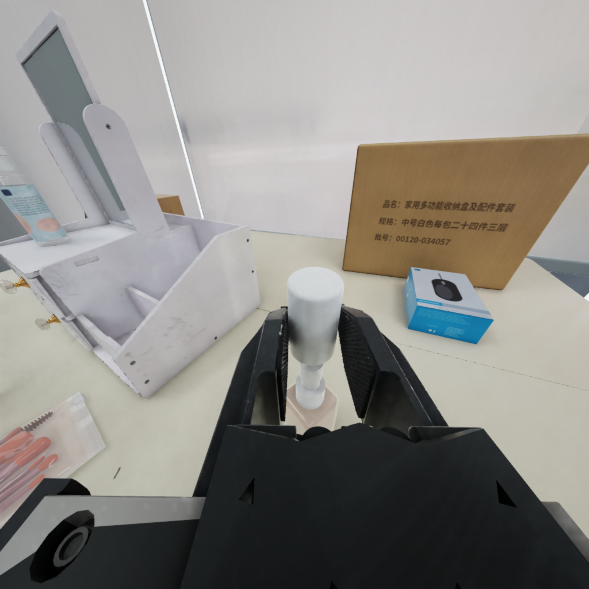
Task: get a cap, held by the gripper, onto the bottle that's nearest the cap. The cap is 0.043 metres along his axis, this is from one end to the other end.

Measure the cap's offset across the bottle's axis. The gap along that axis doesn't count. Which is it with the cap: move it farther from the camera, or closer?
Move it farther from the camera, 3 mm.
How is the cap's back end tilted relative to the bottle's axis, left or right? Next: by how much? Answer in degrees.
0°
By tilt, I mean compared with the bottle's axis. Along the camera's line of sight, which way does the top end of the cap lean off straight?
Toward the camera
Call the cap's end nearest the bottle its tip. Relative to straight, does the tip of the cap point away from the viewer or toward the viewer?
away
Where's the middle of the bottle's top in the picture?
(311, 360)
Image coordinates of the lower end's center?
(311, 345)
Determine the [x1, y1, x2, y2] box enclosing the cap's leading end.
[289, 328, 334, 366]
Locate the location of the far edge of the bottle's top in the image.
(311, 350)
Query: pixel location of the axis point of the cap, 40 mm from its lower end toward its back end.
(315, 284)
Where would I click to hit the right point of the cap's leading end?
(334, 347)
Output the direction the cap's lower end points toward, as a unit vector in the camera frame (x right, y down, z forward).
[0.02, 0.78, 0.62]
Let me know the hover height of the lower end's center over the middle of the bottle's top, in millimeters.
16 mm
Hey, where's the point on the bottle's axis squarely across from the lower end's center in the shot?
(312, 341)
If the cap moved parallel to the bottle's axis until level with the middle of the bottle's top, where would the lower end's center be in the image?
(311, 364)
